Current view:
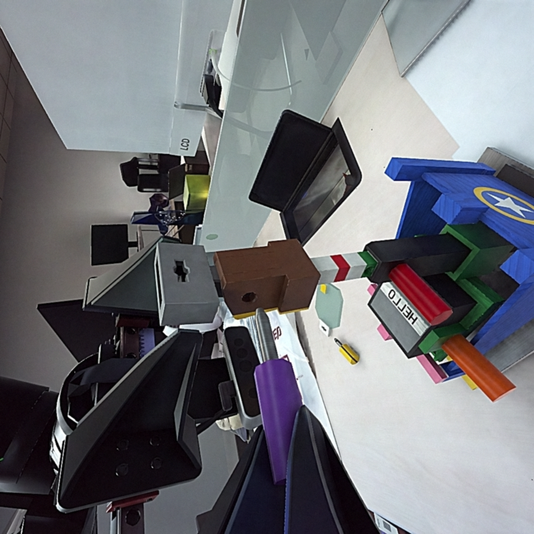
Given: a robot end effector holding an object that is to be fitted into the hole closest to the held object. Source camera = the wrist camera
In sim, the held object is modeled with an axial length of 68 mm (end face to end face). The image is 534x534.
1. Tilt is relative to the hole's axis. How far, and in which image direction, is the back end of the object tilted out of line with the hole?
8° to the left
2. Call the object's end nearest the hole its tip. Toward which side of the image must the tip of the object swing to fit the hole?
Left
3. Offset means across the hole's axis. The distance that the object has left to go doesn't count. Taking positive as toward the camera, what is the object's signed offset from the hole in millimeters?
+3.1 mm
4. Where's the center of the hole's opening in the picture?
(249, 298)
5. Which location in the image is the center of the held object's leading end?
(259, 309)
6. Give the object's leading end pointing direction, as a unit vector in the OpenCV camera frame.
[-0.20, -0.70, 0.69]
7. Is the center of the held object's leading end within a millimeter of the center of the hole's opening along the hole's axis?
no
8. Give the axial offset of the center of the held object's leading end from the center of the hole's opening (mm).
11.1
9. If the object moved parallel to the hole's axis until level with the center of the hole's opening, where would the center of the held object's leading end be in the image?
(252, 292)
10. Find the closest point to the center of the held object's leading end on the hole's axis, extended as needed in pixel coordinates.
(255, 315)
